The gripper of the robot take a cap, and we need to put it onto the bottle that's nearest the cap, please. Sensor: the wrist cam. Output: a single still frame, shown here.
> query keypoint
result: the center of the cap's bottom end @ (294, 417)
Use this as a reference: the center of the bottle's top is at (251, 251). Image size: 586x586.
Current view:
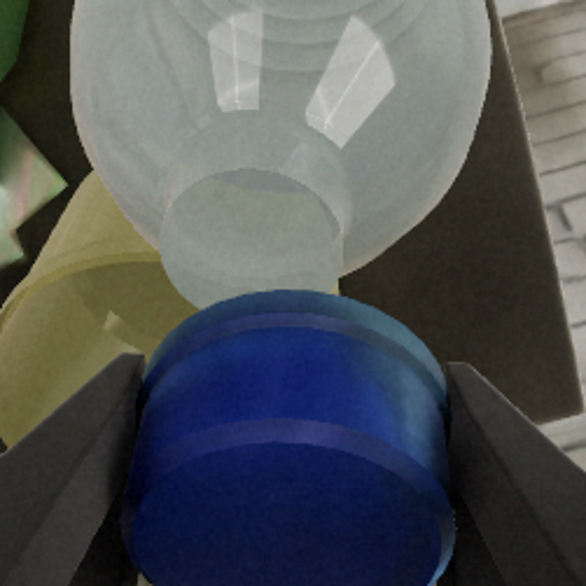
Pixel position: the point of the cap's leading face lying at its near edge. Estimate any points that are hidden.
(309, 290)
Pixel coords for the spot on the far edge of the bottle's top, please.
(245, 325)
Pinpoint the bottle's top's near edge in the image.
(258, 168)
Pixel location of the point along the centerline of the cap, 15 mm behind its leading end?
(288, 514)
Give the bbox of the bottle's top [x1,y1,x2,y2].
[158, 169, 344, 324]
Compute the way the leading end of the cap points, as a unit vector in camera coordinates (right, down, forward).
[0.02, -0.50, 0.87]
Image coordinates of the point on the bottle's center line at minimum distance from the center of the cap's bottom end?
(229, 407)
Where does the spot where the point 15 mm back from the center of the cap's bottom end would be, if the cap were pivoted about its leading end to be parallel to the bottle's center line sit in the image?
(288, 515)
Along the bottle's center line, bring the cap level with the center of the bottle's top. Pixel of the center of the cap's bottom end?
(303, 259)
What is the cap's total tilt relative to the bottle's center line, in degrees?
0
